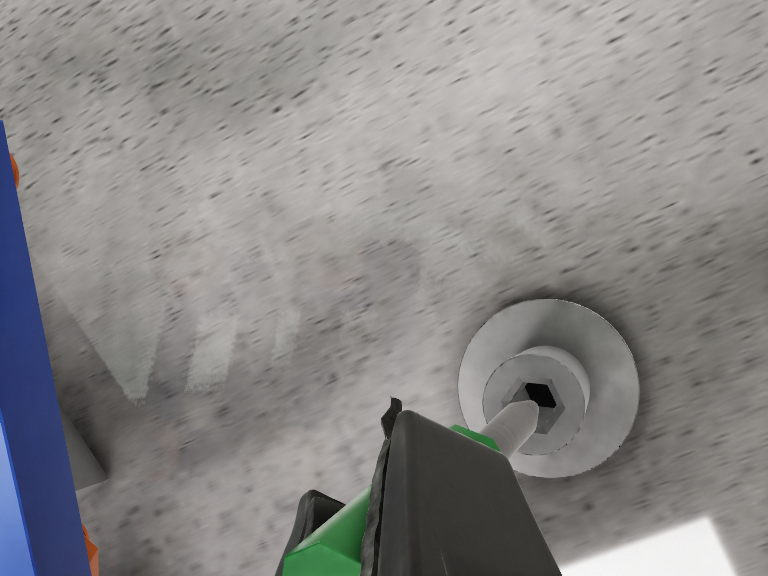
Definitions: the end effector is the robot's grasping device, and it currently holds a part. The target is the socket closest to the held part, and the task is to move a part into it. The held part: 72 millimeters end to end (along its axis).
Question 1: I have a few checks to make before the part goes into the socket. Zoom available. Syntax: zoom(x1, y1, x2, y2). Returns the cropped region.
zoom(450, 360, 600, 510)
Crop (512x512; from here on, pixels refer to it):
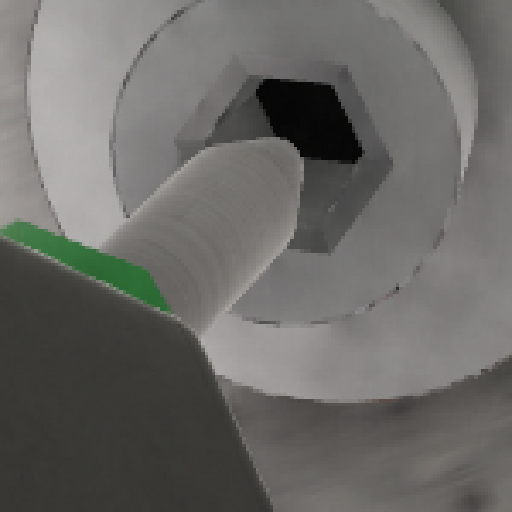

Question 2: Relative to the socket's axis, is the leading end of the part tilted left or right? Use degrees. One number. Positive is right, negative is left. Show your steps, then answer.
Leading end at (279, 161)
20 mm back along its center line: (148, 293)
If it were straight, that would be at (240, 210)
The difference has a component of 94.8 px left
At about 19.61 px/mm, that's 94.8 / 19.61 = 4.8 mm
Its tail end leans asin(4.8 / 20) = 14° that way, so its leading end points right
Answer: +14

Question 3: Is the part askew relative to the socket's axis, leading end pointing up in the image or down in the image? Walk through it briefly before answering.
Leading end at (279, 161)
20 mm back along its center line: (148, 293)
If it were straight, that would be at (240, 210)
The difference has a component of 90.1 px down in the image
At about 19.59 px/mm, that's 90.1 / 19.59 = 4.6 mm
Its tail end leans asin(4.6 / 20) = 13° that way, so its leading end points up in the image
Answer: Up

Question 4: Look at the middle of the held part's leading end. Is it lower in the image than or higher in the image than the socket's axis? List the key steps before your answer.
Leading end at (279, 161), socket at (283, 153)
Gap along the axis ≈ 15.5 mm
Pushed straight in, it lands at (303, 130)
Its miss has a component of 23.5 px up in the image
Scale that way ≈ 15.87 px/mm
Offset = 23.5 / 15.87 = 1.5 mm
Answer: Higher

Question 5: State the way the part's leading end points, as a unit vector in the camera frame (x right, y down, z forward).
[0.49, -0.22, 0.84]
